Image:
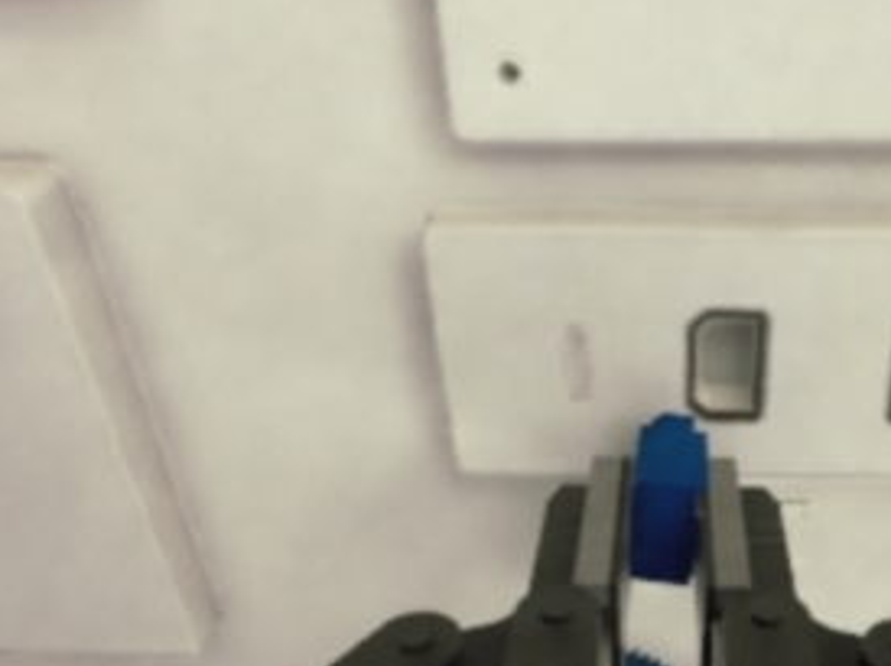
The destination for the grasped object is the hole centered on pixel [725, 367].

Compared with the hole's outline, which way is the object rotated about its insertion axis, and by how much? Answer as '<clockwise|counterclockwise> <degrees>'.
clockwise 8.4

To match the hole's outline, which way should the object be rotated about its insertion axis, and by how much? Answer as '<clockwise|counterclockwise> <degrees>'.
counterclockwise 8.4

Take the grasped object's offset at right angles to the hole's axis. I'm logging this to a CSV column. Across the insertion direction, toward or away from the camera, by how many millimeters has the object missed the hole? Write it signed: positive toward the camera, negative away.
-13.1

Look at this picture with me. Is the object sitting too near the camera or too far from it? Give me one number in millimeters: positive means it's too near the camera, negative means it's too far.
-13.1 mm

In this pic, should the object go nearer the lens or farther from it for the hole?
Nearer

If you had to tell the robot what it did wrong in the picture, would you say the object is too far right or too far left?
I'd say it's too far left.

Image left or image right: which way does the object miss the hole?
Image left

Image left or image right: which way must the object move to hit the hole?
Image right

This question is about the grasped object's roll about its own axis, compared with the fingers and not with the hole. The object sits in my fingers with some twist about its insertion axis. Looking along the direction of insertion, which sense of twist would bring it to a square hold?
Counterclockwise
